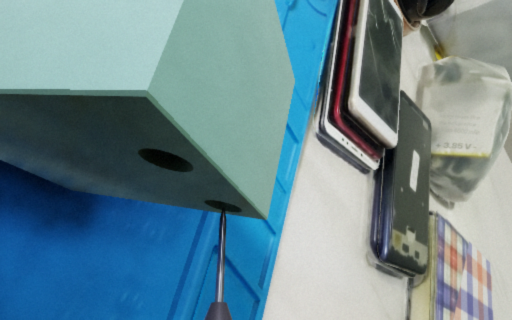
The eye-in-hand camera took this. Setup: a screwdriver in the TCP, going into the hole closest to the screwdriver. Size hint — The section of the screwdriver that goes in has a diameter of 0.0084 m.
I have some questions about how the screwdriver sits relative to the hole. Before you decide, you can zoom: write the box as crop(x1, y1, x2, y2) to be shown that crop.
crop(150, 140, 330, 320)
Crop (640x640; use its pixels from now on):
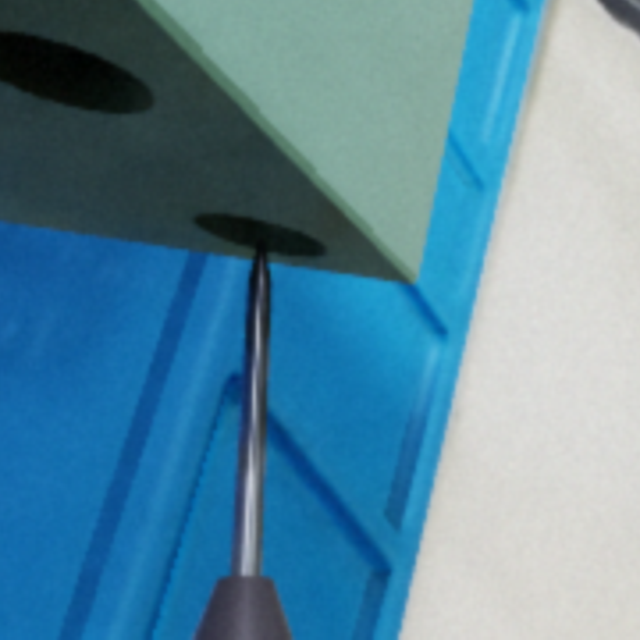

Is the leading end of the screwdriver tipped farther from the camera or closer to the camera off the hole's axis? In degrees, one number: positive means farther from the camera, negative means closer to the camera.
+16

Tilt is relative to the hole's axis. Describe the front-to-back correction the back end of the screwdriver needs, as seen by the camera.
Leaning away from the camera

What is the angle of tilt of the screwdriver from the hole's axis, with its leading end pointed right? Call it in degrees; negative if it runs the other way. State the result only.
-11
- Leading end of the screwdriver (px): x=261, y=241
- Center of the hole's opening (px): x=261, y=236
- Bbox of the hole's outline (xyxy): [193, 213, 328, 257]
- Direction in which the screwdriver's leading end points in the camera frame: [-0.02, -0.81, 0.58]
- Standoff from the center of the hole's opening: 0.7 mm
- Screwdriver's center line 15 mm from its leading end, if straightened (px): x=208, y=448
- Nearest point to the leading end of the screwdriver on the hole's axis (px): x=258, y=245
